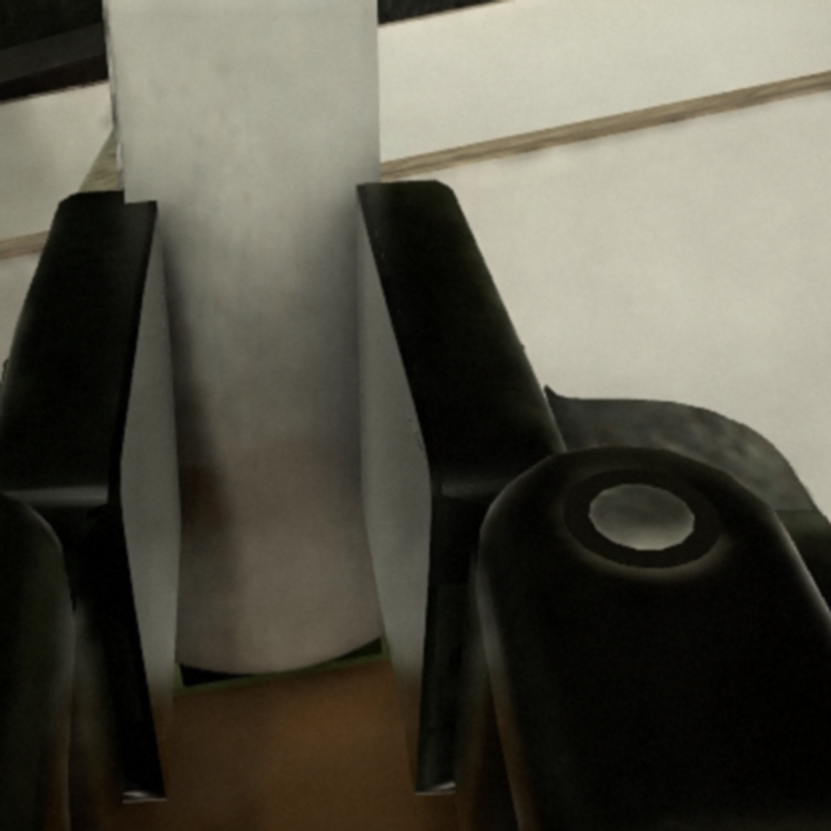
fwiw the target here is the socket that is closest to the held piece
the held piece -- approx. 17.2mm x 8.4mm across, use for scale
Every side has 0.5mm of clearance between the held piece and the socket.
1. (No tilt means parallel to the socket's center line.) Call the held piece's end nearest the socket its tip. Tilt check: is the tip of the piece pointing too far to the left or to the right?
left
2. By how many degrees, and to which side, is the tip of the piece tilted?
6.8° to the left
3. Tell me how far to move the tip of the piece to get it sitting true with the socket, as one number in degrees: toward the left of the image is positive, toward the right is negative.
-6.8°
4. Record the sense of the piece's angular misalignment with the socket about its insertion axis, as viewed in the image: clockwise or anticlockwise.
anticlockwise
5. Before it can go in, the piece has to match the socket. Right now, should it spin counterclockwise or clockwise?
clockwise
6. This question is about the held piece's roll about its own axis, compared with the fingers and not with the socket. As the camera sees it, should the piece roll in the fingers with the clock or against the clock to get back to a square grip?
with the clock
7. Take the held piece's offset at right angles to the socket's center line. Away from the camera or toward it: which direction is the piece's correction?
Away from the camera.
